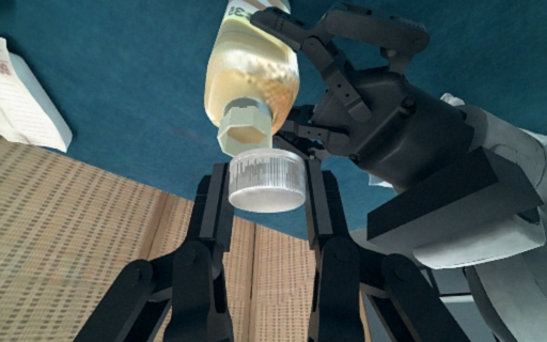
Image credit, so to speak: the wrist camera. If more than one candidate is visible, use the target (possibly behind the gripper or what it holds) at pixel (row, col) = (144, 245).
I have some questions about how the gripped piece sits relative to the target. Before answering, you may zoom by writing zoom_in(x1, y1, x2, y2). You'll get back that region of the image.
zoom_in(160, 60, 360, 260)
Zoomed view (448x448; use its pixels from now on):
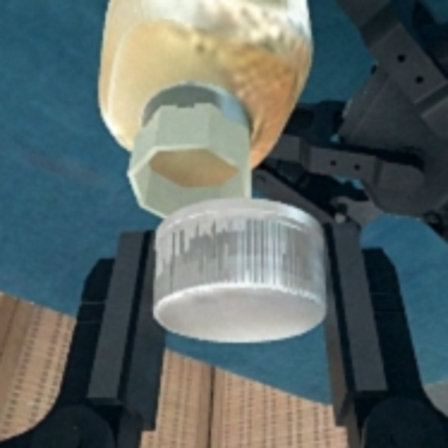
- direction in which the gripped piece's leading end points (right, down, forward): [-0.01, -0.89, 0.45]
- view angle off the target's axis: 48°
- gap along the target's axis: 19.0 mm
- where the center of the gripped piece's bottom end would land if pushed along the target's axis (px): x=241, y=179

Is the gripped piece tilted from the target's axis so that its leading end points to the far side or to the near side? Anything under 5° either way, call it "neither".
near side

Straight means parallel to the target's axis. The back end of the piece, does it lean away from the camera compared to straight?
Yes

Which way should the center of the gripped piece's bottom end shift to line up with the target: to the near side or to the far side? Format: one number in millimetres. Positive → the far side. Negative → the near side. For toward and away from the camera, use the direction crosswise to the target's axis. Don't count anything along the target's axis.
4.9

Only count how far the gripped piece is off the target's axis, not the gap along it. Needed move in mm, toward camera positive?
-4.9 mm
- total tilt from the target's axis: 9°
